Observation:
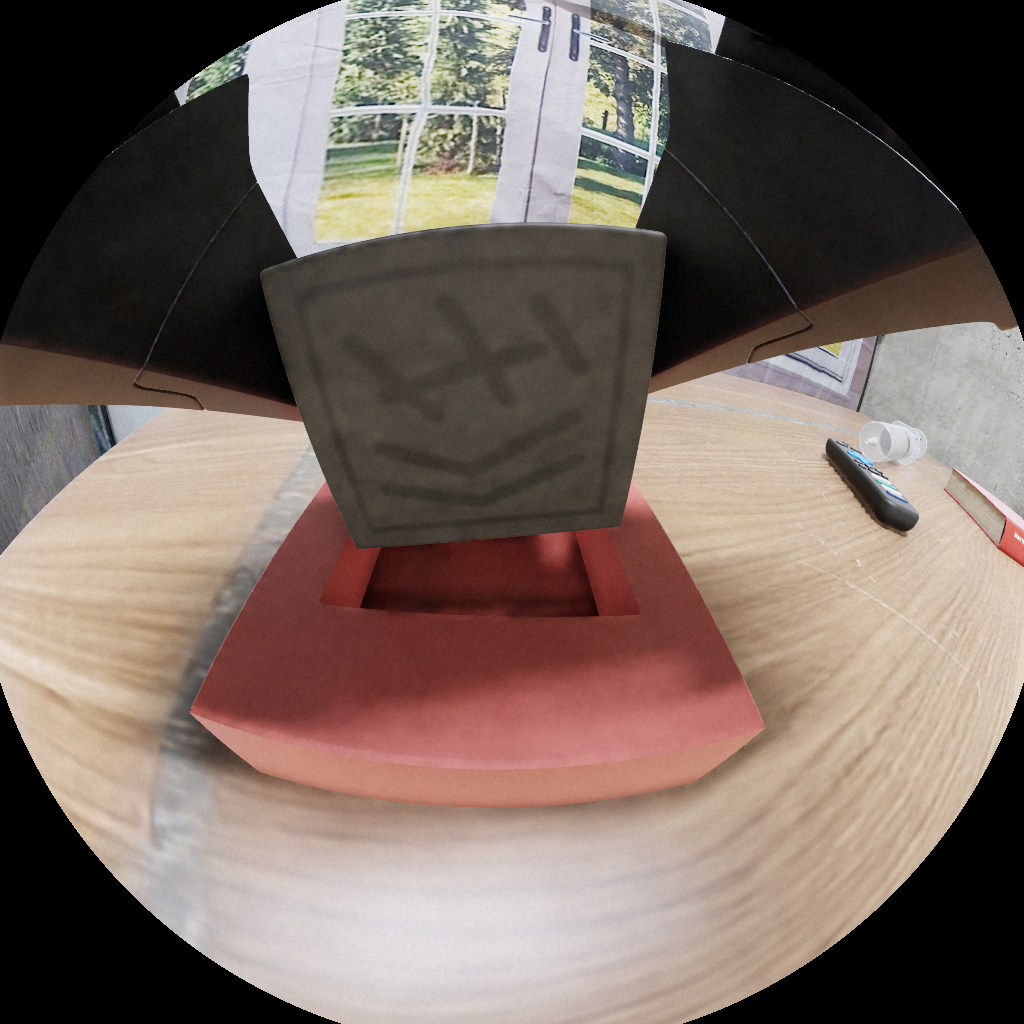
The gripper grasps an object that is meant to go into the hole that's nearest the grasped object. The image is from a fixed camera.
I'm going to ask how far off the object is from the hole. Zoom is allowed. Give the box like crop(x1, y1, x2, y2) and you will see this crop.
crop(150, 250, 700, 800)
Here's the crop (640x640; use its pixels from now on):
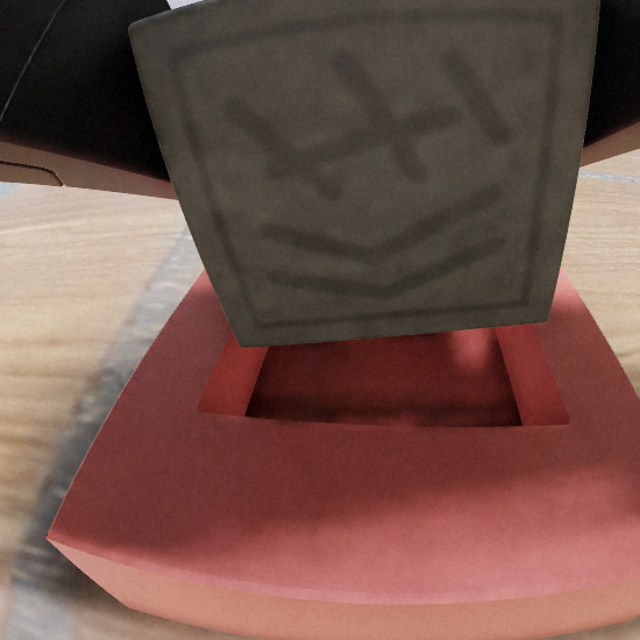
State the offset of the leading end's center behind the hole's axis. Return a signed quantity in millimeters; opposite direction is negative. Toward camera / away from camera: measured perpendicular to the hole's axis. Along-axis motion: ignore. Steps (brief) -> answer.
Leading end at (387, 239), hole at (387, 306)
Gap along the axis ≈ 9.3 mm
Pushed straight in, it lands at (386, 278)
Its miss has a component of 28.6 px away from the viewer
Scale that way ≈ 2.53 px/mm
Offset = 28.6 / 2.53 = 11.3 mm
Answer: 11.3
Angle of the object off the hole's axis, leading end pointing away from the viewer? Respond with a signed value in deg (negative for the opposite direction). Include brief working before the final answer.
If it were straight, the object would be seen about 65° from end-on
It's seen about 56° from end-on
Its top leans 65 - 56 = 9° toward the viewer, so its leading end points away from the viewer
Answer: 9
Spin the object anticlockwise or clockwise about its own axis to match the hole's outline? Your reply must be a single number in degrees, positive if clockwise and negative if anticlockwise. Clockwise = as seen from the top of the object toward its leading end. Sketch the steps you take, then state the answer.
Across its leading end, its midline runs from (267, 251) to (509, 230)
Matched to the hole, that would run from (268, 247) to (511, 234)
So it's rolled about 3° anticlockwise
Answer: 3
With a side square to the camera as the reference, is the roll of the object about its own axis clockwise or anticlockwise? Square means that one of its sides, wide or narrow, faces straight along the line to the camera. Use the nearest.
Clockwise
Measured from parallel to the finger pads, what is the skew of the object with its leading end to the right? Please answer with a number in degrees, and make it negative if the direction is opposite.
0
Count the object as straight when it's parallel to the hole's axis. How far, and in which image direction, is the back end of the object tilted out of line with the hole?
7° to the left
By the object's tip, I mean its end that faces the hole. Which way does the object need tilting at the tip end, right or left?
Left
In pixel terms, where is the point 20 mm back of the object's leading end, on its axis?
(379, 150)
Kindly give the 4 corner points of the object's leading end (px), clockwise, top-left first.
(287, 190), (483, 173), (549, 323), (239, 350)
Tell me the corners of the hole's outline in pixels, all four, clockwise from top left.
(281, 237), (498, 247), (572, 424), (195, 411)
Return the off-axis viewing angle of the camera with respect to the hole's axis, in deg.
56
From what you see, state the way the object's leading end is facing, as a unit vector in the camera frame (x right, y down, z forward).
[0.03, 0.73, 0.69]
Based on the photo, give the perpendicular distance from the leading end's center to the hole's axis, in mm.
11.3
